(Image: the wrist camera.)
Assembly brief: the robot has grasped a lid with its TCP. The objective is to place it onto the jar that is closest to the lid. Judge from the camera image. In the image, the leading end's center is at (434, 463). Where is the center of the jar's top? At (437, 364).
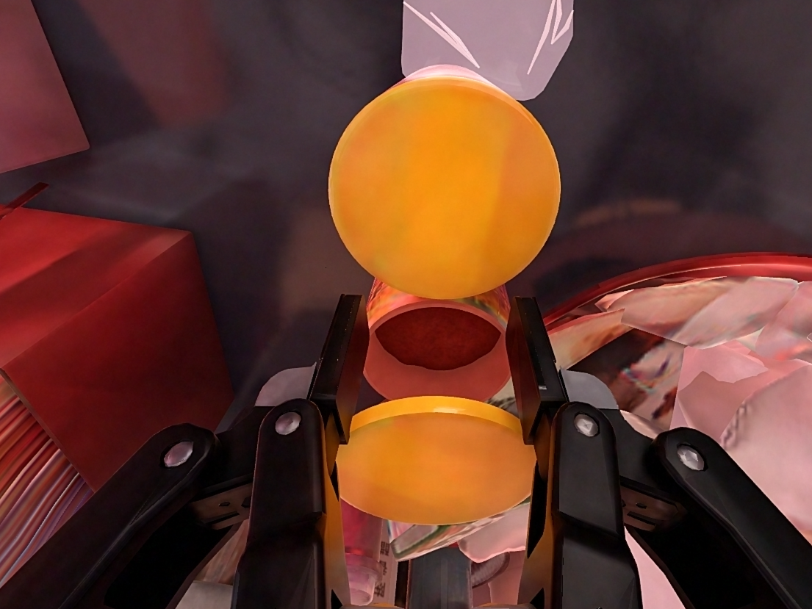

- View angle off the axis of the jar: 48 degrees

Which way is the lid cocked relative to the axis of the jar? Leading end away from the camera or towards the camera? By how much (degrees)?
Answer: 0 degrees
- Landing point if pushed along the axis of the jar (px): (436, 372)

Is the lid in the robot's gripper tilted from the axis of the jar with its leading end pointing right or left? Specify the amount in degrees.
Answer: Left, 1 degree
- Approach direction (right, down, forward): [0.00, -0.54, 0.84]
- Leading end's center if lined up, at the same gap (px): (435, 454)

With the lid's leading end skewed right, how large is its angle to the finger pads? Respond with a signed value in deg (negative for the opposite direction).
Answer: 0
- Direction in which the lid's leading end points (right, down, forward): [-0.01, -0.54, 0.84]

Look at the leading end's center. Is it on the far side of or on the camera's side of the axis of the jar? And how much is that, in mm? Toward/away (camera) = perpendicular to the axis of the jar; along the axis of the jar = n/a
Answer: Far side, 5 mm
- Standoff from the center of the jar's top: 36 mm
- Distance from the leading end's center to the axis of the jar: 5 mm
